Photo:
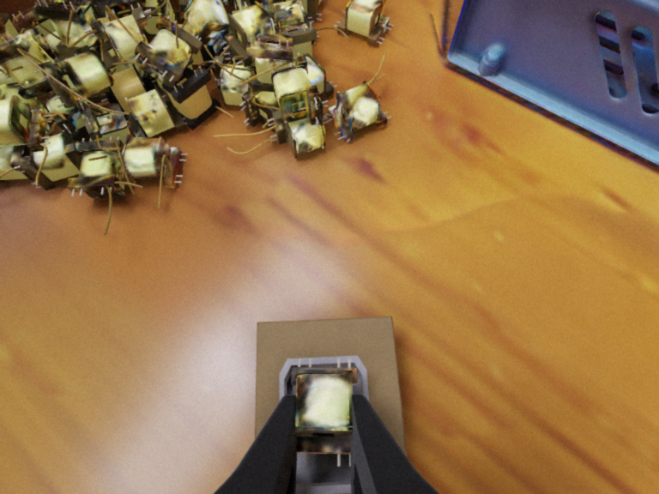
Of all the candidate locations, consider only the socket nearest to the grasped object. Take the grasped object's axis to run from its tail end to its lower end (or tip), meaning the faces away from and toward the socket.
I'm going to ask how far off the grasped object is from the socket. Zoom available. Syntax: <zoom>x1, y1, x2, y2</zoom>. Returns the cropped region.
<zoom>210, 224, 480, 494</zoom>
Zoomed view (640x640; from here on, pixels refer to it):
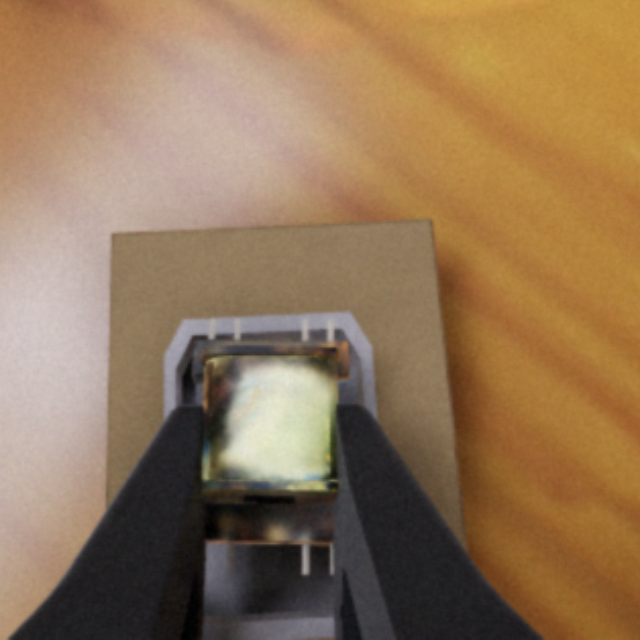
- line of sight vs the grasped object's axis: 10°
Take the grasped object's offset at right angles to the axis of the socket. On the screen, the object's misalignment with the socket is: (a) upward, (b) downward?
(a) upward
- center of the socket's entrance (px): [272, 468]
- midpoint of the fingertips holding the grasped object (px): [269, 451]
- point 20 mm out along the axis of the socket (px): [272, 461]
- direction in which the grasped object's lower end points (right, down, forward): [-0.01, 0.51, 0.86]
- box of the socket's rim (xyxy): [175, 327, 380, 625]
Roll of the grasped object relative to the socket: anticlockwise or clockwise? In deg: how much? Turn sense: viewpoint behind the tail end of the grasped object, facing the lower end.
clockwise, 3°
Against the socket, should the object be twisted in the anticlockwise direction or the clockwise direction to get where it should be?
anticlockwise
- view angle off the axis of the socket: 2°
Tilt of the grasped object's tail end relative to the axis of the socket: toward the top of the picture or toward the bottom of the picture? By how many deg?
up, 7°
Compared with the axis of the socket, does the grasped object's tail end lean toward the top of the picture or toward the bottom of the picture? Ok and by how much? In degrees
up, 7°
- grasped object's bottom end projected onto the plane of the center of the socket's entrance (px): [270, 446]
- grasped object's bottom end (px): [269, 442]
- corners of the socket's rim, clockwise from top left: [175, 336], [358, 327], [380, 614], [177, 625]
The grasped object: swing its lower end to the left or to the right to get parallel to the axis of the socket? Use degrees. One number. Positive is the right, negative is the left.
0
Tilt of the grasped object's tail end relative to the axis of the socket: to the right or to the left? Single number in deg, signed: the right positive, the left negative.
0
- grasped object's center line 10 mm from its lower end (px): [270, 424]
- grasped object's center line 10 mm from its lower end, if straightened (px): [269, 436]
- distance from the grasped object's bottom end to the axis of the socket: 2.4 mm
